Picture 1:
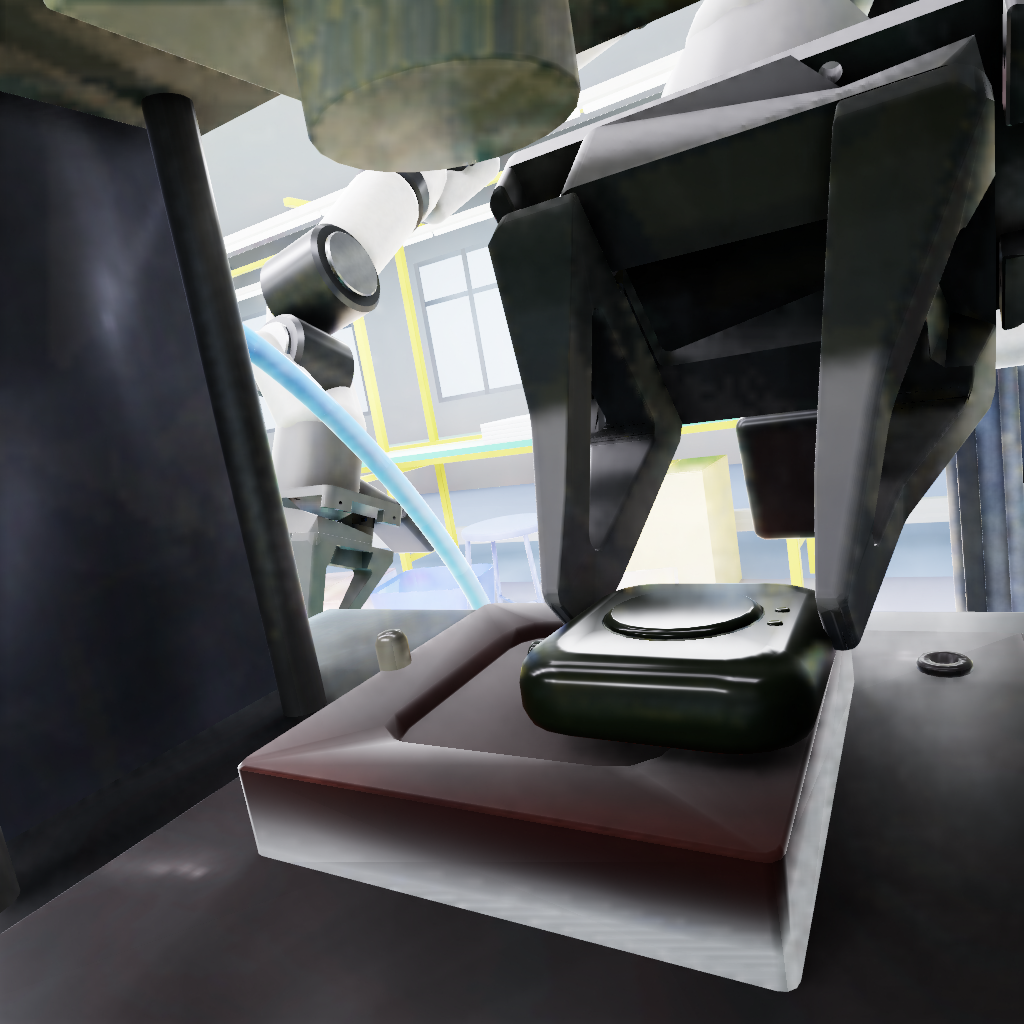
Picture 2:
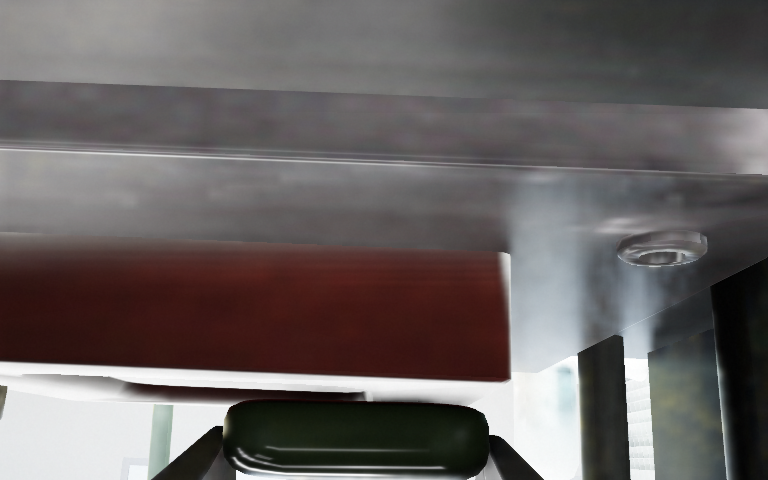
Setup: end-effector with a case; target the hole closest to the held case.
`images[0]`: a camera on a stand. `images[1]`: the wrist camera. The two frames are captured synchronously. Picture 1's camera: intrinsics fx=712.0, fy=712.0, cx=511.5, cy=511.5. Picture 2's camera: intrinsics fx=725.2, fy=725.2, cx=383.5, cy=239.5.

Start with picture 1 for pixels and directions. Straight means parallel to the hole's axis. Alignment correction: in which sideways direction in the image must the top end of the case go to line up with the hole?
Left
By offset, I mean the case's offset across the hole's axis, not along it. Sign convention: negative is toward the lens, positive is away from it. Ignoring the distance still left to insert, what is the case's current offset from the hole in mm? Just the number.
-12.7
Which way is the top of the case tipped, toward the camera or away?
away
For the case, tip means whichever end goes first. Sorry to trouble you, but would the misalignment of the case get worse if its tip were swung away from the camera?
No
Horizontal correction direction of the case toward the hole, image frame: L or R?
L
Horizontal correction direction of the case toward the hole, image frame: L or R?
L
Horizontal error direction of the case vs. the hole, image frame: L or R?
R
